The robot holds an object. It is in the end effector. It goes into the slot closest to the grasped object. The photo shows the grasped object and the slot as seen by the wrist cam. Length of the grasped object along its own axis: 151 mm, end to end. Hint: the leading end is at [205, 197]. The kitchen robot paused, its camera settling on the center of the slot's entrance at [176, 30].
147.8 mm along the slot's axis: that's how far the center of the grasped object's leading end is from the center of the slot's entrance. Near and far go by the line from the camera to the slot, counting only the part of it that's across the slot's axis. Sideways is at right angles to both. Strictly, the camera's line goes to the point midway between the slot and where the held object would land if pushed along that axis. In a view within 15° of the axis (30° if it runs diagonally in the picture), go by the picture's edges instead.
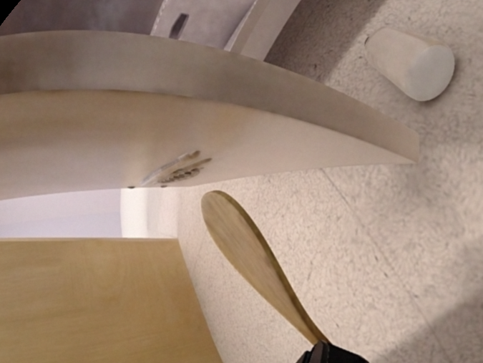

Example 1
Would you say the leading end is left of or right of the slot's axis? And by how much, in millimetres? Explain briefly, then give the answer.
Leading end at [205, 197], slot at [176, 30]
Gap along the axis ≈ 147.8 mm
Pushed straight in, it lands at [190, 41]
Its miss has a component of 13.5 px right
Scale that way ≈ 1.27 px/mm
Offset = 13.5 / 1.27 = 10.6 mm
So: Right, 10.6 mm
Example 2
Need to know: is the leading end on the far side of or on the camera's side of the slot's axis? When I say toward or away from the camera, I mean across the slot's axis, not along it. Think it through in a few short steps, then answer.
Leading end at [205, 197], slot at [176, 30]
Gap along the axis ≈ 147.8 mm
Pushed straight in, it lands at [190, 41]
Its miss has a component of 13.4 px away from the camera
Scale that way ≈ 1.02 px/mm
Offset = 13.4 / 1.02 = 13.1 mm
So: Far side
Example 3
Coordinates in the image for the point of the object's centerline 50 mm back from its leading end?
[267, 275]
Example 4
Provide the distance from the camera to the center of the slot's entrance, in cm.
23.8 cm
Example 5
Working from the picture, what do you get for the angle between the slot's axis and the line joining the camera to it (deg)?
27°
